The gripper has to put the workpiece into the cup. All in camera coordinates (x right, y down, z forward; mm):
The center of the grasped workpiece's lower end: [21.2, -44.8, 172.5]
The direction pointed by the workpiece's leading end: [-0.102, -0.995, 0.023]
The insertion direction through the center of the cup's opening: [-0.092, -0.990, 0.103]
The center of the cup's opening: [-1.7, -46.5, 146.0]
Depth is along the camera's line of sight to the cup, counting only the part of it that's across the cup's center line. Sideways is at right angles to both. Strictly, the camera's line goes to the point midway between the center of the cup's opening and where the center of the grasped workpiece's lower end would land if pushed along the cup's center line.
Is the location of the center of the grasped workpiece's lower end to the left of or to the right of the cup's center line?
right
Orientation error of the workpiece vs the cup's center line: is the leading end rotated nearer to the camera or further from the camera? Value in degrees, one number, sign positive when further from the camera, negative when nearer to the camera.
-4.6
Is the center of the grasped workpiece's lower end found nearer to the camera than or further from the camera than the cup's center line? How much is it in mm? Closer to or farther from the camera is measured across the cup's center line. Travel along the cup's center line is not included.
further, 28.7 mm
